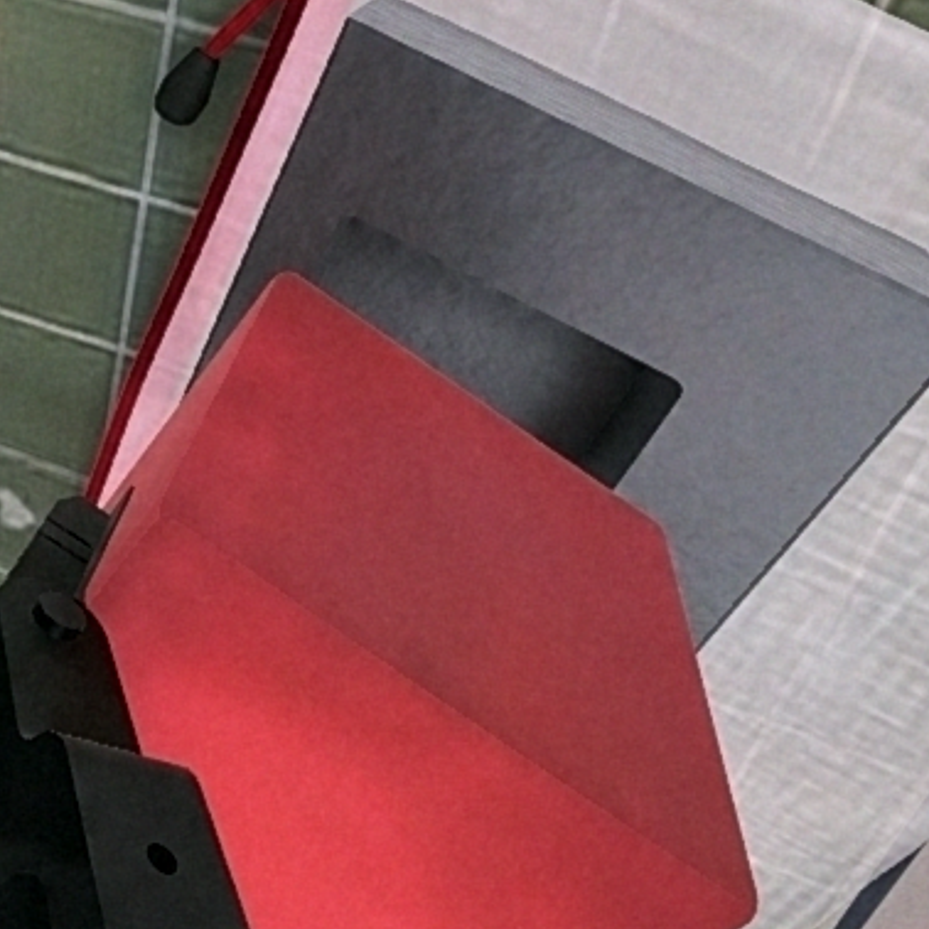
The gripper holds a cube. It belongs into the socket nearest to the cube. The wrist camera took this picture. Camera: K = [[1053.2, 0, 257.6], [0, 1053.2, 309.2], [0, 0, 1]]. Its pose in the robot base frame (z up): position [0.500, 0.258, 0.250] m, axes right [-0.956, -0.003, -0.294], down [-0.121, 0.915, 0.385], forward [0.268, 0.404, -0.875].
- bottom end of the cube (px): (347, 538)
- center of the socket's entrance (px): (430, 435)
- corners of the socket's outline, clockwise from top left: (342, 210), (689, 385), (508, 633), (215, 476)
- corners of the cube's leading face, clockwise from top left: (284, 260), (666, 524), (400, 765), (72, 550)
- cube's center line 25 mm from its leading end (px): (326, 640)
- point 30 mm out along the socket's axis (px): (407, 510)
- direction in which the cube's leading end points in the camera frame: [0.20, -0.40, 0.90]
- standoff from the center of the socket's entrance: 61.5 mm
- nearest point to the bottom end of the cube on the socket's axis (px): (376, 611)
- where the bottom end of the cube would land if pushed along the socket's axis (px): (409, 375)
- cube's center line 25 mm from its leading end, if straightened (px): (310, 637)

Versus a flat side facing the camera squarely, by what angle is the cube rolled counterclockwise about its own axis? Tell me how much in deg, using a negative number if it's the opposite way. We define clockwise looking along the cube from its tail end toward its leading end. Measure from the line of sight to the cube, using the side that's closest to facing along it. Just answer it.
-25.2

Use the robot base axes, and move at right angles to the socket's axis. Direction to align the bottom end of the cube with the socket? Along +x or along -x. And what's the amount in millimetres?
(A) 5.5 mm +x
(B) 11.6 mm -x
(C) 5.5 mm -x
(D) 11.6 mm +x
C

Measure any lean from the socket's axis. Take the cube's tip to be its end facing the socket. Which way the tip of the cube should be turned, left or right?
It should be turned to the right.

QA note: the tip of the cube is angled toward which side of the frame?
Left

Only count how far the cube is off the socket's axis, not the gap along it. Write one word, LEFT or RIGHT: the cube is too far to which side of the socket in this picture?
LEFT

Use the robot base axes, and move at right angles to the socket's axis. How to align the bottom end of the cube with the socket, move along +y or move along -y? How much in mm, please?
14.0 mm +y

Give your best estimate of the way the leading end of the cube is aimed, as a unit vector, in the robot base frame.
[0.10, 0.00, -1.00]

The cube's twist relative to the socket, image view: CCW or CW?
CW

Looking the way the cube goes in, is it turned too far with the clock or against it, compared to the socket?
With it

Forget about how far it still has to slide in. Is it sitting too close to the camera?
Yes

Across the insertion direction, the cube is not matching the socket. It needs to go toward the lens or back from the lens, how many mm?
Back from the lens, 12.4 mm.
